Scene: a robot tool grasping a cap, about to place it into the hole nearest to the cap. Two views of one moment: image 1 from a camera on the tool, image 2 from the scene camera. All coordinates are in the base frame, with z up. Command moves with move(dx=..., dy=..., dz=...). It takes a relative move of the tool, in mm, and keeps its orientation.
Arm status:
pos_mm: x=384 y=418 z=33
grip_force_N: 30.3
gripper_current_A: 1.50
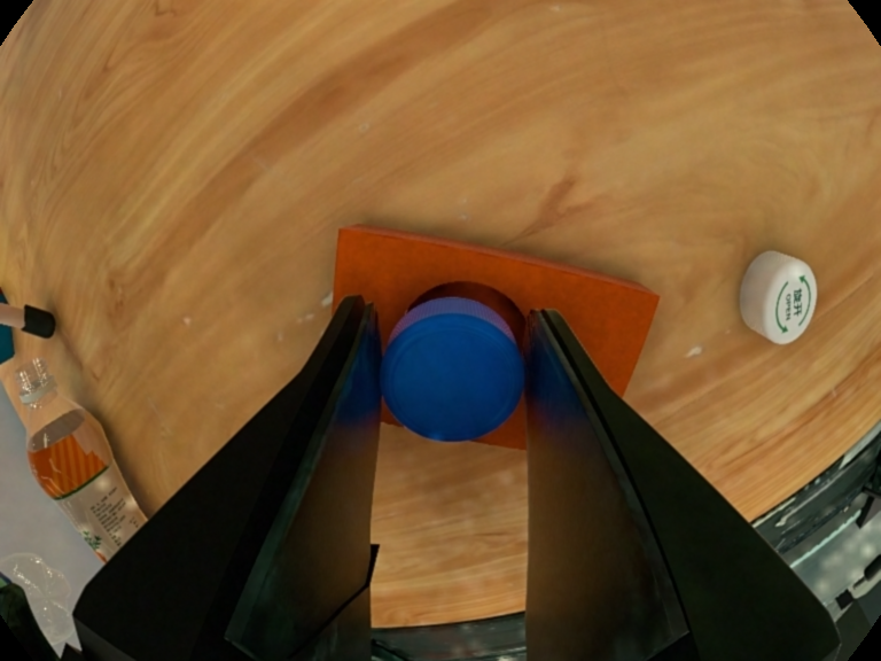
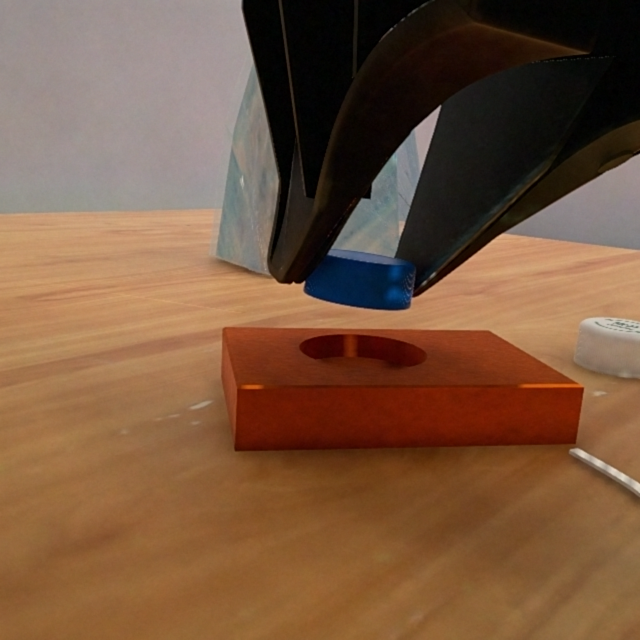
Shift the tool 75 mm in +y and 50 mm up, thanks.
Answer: move(dx=0, dy=75, dz=50)
